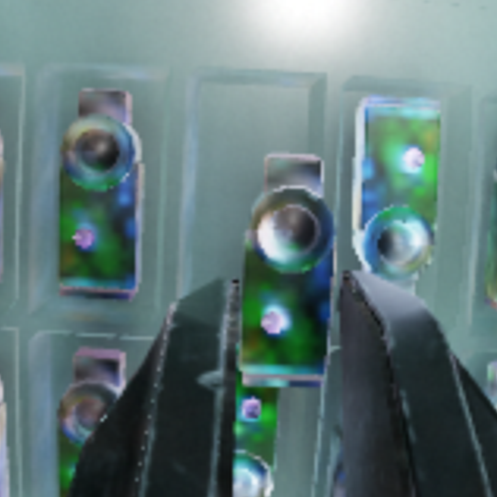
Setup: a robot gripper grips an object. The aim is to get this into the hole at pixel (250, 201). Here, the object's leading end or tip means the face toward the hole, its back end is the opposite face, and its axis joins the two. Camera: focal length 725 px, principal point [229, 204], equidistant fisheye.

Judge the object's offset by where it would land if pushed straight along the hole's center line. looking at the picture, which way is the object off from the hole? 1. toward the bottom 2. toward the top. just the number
1

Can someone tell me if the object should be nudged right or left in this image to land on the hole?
It should be nudged left.

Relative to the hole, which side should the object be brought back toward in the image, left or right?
Left
